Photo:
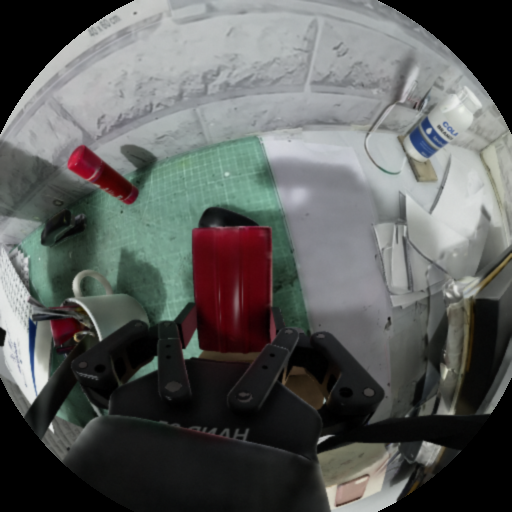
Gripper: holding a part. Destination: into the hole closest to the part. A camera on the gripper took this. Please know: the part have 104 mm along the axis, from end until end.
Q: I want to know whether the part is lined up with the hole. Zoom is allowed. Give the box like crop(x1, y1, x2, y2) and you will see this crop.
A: crop(160, 210, 370, 420)
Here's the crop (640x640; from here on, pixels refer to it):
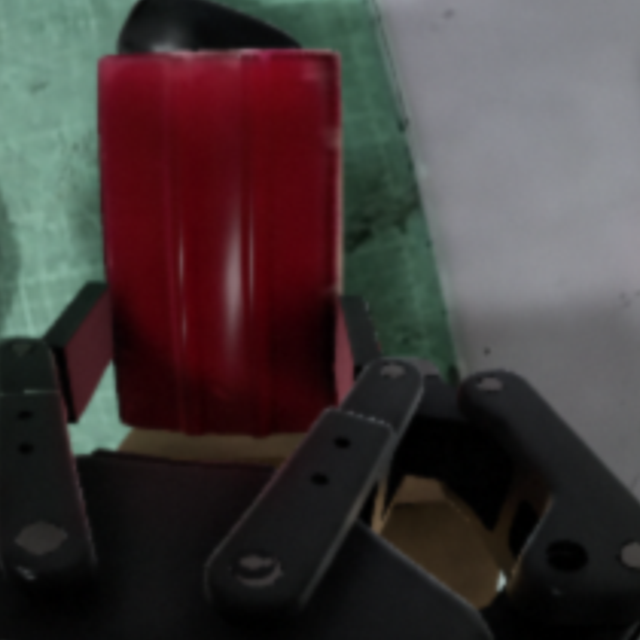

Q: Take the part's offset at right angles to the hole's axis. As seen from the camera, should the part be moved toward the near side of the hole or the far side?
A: near

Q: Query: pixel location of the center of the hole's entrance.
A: [279, 462]

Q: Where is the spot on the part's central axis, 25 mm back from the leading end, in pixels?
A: [223, 354]

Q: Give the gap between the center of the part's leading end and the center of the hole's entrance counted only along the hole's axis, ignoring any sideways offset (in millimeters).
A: 8

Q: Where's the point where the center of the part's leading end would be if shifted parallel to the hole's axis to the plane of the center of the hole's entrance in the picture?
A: [229, 459]

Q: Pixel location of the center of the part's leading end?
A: [227, 434]

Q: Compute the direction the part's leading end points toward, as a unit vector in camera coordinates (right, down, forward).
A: [0.01, 1.00, 0.05]

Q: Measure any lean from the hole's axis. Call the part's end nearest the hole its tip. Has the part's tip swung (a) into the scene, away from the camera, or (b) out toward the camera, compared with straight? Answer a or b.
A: a

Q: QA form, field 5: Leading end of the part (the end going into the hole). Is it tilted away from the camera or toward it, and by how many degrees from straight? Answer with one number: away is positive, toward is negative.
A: 9°
